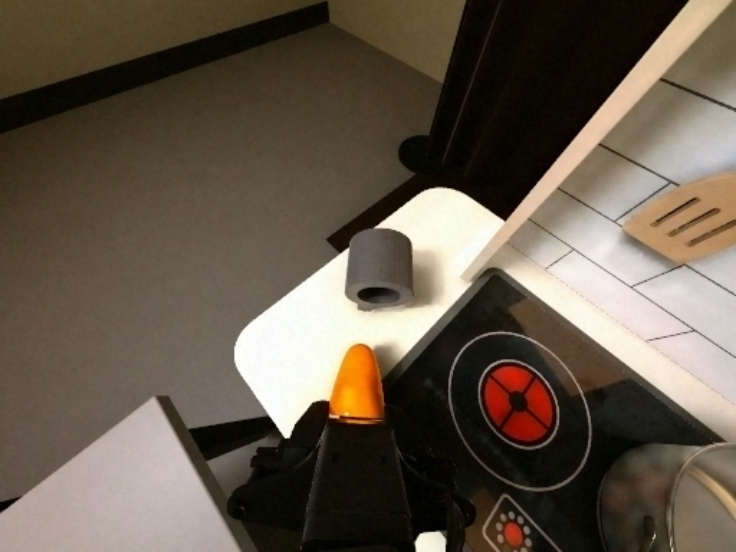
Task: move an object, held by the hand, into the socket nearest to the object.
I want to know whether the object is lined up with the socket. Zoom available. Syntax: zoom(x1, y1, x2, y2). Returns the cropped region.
zoom(270, 230, 480, 440)
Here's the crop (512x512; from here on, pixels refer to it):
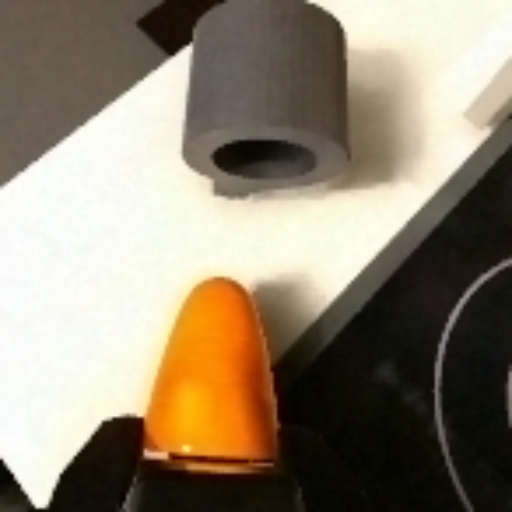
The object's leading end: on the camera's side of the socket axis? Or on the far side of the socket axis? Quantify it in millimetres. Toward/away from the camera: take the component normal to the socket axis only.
Can't tell exactly from this view: somewhere between 10 mm to the far side and 22 mm to the far side. I'd look again from closer, or from another side.
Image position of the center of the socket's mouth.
(264, 161)
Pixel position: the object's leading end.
(221, 277)
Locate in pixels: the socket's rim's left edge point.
(211, 158)
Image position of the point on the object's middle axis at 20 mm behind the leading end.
(216, 348)
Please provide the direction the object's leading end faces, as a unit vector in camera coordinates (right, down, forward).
[0.06, -0.89, 0.45]
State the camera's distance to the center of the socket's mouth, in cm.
18.8 cm
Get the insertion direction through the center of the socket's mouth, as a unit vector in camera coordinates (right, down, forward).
[0.05, -0.89, 0.45]
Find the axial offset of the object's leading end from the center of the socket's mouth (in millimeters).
34
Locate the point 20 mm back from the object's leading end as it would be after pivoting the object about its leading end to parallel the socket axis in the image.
(216, 348)
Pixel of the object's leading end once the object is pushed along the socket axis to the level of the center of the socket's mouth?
(228, 172)
